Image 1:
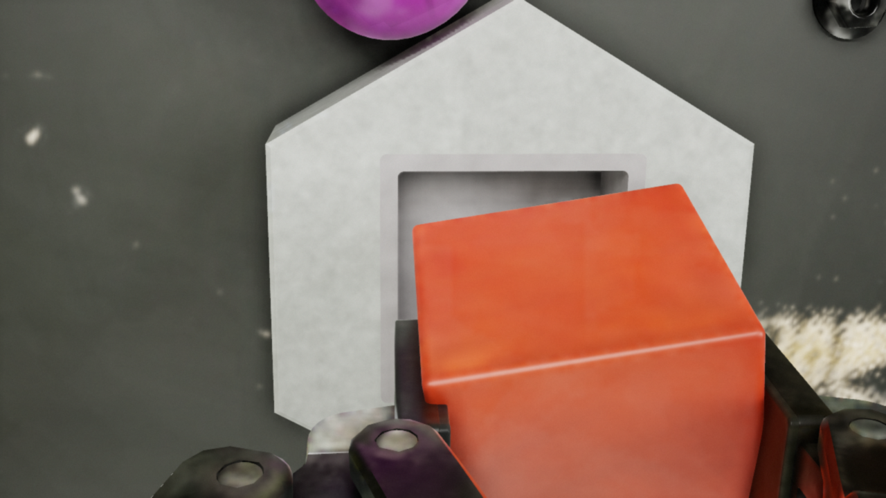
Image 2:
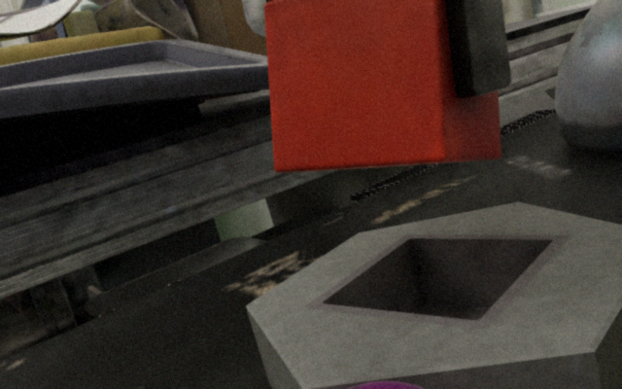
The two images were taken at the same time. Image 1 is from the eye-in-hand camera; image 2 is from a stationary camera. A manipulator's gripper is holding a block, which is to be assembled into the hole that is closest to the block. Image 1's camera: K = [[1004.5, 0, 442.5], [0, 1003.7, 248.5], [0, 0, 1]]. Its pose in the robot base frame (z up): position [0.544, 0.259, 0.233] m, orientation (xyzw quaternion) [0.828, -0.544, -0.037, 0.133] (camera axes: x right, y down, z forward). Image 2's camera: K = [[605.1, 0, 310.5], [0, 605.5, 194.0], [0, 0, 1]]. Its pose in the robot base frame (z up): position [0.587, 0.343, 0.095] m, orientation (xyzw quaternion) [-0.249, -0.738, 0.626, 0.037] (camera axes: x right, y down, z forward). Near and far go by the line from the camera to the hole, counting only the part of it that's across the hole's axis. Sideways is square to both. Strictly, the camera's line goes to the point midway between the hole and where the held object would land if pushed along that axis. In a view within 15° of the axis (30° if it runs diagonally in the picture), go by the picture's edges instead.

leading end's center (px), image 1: x=557, y=311
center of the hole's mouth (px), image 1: x=510, y=281
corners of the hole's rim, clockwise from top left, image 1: x=397, y=171, x=628, y=170, x=615, y=382, x=397, y=387
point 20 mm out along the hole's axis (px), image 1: x=526, y=310
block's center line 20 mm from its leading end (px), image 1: x=576, y=379
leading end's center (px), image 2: x=392, y=166
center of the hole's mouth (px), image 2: x=437, y=271
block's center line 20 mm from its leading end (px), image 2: x=388, y=92
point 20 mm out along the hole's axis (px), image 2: x=422, y=205
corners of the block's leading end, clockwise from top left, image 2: x=272, y=173, x=445, y=161, x=502, y=159, x=356, y=168
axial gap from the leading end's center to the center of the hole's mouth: 33.1 mm
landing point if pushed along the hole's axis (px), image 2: x=419, y=277
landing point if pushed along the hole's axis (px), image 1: x=527, y=261
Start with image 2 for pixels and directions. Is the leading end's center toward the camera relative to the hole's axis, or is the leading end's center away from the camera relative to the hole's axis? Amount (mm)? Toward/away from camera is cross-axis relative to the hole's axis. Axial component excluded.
1.5 mm toward
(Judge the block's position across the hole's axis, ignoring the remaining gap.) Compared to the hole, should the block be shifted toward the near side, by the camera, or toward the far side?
Toward the far side, 1.5 mm.
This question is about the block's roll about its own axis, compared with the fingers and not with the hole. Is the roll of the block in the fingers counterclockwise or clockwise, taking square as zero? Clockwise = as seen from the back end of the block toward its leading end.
counterclockwise
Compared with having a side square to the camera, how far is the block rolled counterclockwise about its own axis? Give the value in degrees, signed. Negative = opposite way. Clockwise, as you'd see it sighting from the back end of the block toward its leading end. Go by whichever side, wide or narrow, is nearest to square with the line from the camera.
-25.0
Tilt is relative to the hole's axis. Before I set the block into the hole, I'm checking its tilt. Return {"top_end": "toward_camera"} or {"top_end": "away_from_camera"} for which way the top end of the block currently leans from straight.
{"top_end": "away_from_camera"}
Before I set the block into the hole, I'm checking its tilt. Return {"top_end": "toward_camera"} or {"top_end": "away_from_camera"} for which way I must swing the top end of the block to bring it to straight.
{"top_end": "toward_camera"}
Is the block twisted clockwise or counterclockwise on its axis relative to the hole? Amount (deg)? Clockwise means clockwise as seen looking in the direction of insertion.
10.4° counterclockwise
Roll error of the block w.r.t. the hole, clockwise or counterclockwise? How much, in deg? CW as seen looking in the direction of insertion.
10.4° counterclockwise
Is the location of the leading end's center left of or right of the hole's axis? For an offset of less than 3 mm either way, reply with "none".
left
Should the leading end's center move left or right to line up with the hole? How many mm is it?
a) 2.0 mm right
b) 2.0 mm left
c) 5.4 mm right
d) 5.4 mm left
c
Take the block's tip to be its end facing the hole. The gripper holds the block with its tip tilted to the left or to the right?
The tip is tilted to the left.
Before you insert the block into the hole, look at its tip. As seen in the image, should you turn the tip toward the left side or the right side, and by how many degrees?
The right side, 9.9 degrees
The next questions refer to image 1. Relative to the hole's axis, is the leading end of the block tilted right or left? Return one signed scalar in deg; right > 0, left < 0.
8.6
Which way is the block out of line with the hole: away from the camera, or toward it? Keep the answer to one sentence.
It is out of line toward the camera.
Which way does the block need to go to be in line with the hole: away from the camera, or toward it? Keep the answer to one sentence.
It needs to go away from the camera.
